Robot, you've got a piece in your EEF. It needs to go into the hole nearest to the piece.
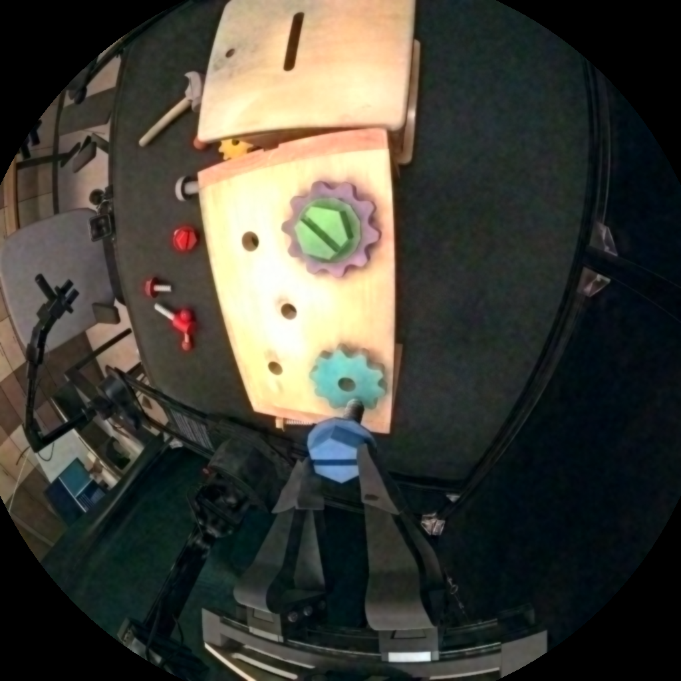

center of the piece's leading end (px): (355, 405)
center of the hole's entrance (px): (346, 384)
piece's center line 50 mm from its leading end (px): (339, 451)
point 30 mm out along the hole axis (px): (334, 416)
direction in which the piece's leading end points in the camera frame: [0.21, -0.22, 0.95]
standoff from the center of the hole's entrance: 9 mm
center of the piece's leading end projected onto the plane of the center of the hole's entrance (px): (358, 396)
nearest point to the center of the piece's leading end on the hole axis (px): (343, 393)

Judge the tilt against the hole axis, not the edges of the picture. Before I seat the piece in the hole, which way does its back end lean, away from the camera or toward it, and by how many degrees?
Toward the camera, by 17 degrees.

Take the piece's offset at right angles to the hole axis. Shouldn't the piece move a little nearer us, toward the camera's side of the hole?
Yes

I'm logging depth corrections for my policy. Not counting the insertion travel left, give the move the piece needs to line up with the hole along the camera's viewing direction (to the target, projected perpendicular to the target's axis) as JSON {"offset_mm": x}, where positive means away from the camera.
{"offset_mm": -7}
